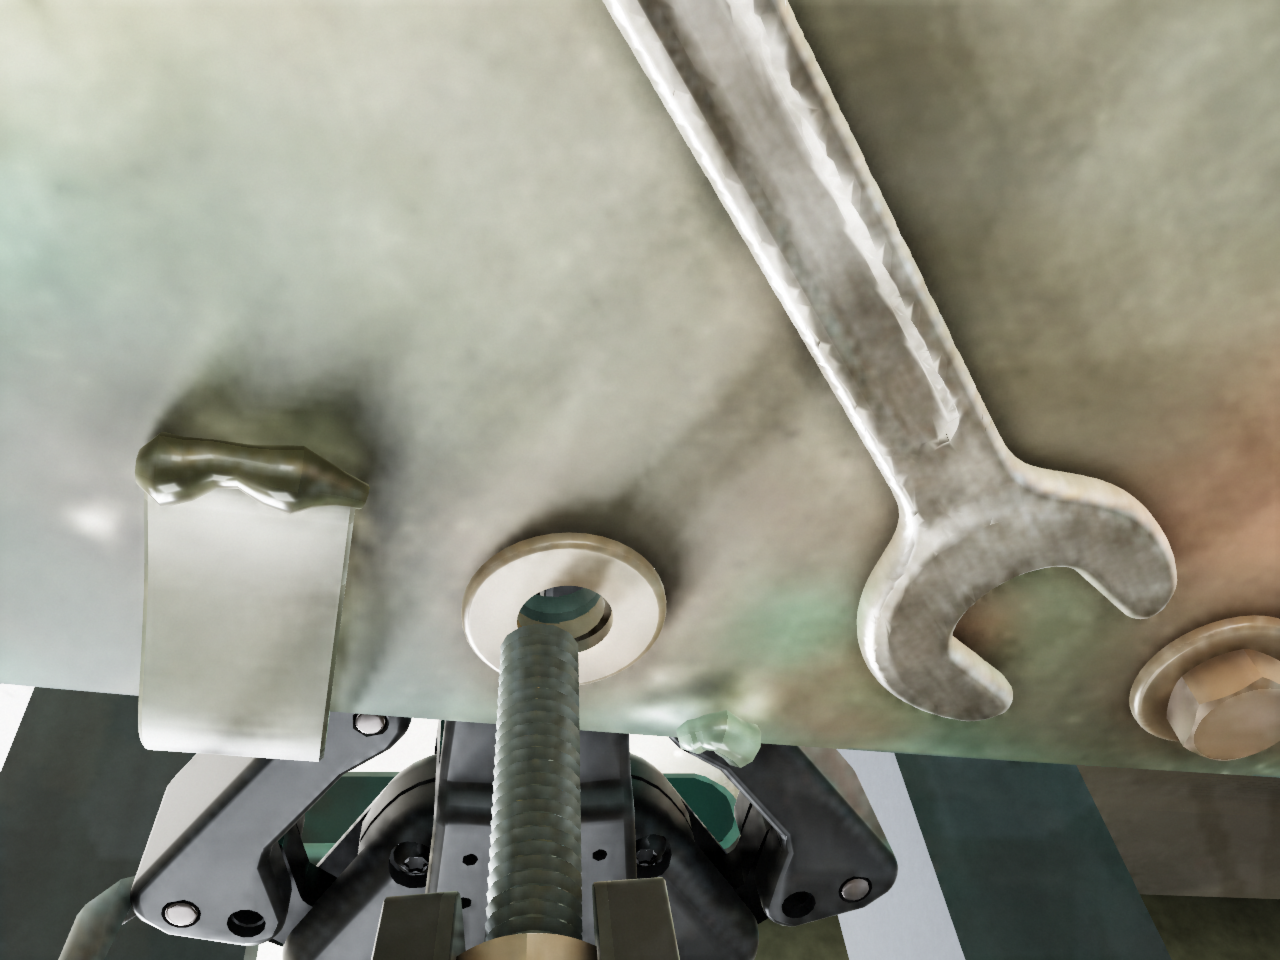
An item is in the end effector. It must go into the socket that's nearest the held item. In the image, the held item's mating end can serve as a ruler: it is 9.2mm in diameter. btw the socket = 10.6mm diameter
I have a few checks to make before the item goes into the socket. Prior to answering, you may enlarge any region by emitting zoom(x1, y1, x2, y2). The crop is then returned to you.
zoom(330, 510, 780, 960)
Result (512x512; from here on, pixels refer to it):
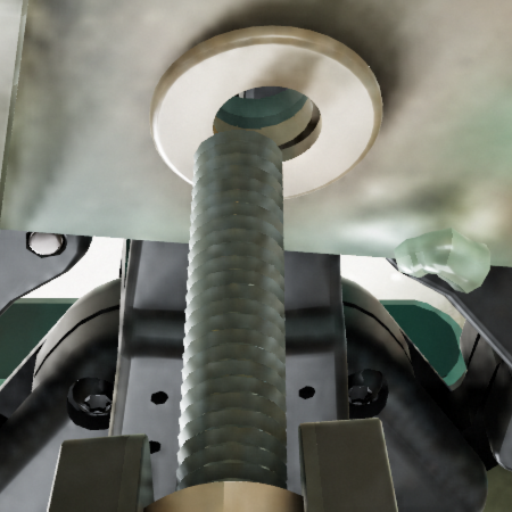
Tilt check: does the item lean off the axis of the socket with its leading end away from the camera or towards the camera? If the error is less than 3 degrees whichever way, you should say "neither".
neither
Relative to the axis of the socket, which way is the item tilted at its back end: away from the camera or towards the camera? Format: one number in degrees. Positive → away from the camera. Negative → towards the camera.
1
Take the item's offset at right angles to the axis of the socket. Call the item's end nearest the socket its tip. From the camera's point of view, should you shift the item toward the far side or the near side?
The near side
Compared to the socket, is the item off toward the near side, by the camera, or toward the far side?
Toward the far side, 2.4 mm.
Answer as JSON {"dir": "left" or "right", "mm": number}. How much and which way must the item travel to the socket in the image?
{"dir": "right", "mm": 3.1}
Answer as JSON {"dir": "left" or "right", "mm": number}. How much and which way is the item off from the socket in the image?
{"dir": "left", "mm": 3.1}
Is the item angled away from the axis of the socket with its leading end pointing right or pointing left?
right
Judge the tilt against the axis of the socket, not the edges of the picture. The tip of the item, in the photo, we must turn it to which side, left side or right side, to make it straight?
left
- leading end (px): (238, 155)
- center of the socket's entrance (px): (267, 125)
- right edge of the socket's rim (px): (322, 121)
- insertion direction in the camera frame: [-0.10, -0.61, 0.78]
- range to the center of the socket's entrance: 13.8 cm
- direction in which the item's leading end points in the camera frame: [-0.05, -0.63, 0.78]
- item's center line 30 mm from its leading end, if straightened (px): (251, 411)
